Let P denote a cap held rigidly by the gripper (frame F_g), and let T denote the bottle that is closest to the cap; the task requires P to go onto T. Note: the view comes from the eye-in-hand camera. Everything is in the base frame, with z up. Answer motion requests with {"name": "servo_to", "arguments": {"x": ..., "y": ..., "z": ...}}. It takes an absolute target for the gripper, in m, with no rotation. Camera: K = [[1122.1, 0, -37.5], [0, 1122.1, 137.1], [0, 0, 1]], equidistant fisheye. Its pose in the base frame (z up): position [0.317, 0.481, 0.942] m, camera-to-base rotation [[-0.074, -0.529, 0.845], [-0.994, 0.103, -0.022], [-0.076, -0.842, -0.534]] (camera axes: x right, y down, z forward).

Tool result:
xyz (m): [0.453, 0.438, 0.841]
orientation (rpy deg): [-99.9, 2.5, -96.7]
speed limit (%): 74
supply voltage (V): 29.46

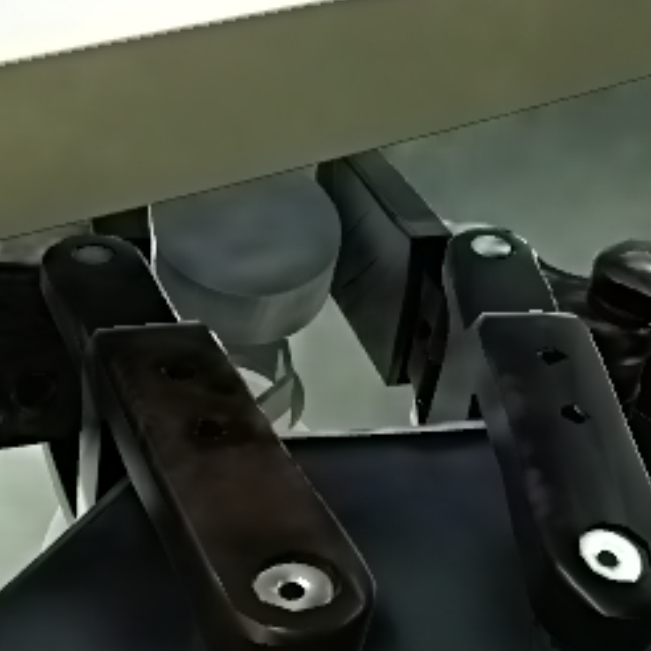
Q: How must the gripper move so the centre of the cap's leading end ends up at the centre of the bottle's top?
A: {"name": "servo_to", "arguments": {"x": 0.457, "y": 0.437, "z": 0.819}}
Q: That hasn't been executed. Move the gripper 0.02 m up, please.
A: {"name": "servo_to", "arguments": {"x": 0.453, "y": 0.438, "z": 0.861}}
